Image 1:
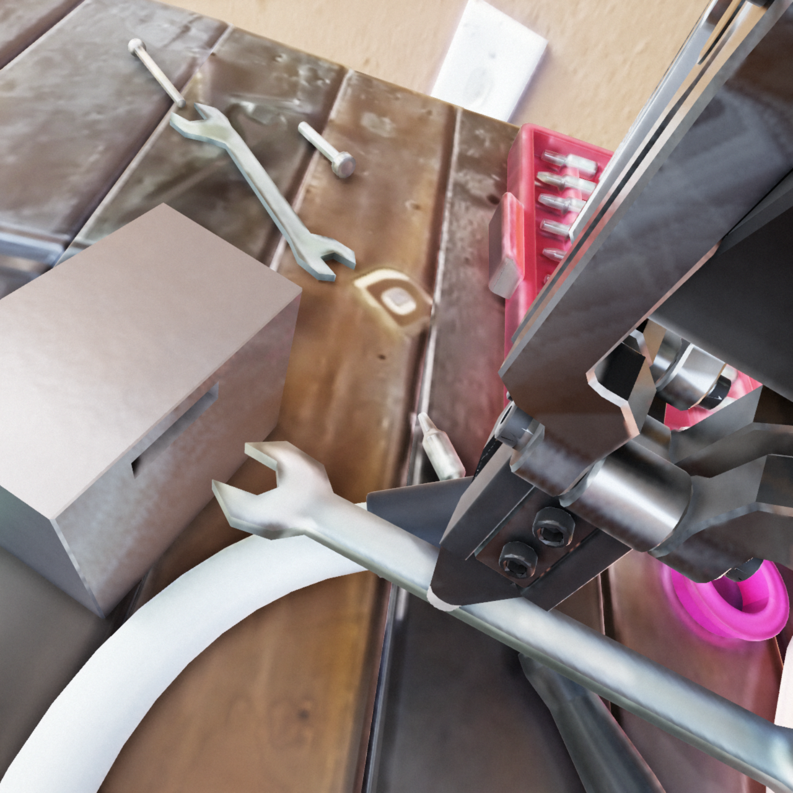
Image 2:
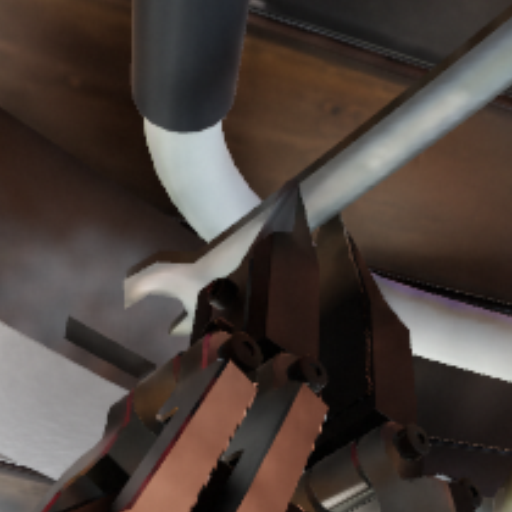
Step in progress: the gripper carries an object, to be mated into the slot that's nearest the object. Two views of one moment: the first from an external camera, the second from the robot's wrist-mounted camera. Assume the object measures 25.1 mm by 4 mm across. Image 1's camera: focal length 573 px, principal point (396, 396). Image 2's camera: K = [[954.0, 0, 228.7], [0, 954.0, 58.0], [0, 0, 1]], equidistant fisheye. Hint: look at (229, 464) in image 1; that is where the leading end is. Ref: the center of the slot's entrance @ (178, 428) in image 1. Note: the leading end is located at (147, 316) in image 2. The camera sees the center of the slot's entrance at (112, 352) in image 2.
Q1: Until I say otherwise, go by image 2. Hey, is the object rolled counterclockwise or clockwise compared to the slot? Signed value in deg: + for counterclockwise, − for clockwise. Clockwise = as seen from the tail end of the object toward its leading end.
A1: -7
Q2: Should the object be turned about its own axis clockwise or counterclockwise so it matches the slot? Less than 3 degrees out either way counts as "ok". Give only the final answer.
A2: Counterclockwise
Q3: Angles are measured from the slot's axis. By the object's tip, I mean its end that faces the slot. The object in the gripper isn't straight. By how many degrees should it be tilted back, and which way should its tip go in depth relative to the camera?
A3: 6°, tip toward the camera
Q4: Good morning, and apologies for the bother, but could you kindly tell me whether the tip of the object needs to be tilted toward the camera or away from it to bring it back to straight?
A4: Toward
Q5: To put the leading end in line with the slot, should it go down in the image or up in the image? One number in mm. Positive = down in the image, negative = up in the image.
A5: 2
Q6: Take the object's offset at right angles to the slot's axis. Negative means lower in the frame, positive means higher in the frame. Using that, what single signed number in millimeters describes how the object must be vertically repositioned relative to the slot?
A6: -2 mm
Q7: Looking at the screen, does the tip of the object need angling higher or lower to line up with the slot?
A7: Lower
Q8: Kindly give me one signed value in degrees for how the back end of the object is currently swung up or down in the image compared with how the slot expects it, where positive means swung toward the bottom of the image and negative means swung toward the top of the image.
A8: +2°
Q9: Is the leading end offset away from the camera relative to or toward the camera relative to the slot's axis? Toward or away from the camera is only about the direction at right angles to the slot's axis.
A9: Away
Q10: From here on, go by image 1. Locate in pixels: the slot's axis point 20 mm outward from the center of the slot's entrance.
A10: (247, 473)
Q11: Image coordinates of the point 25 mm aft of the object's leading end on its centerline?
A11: (319, 513)
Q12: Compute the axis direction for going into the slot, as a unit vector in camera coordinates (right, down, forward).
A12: [-0.84, -0.53, 0.10]
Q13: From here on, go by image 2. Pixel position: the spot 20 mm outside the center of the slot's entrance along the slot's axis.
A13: (162, 314)
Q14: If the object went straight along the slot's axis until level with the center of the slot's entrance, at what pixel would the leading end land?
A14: (111, 343)
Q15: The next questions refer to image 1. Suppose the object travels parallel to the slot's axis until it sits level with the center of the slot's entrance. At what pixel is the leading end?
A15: (180, 432)
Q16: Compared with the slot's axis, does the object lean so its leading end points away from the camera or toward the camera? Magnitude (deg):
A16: 5 degrees away
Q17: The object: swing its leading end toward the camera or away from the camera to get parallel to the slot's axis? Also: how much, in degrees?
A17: 5 degrees toward
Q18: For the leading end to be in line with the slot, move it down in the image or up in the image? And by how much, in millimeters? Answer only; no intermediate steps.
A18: 1 mm up
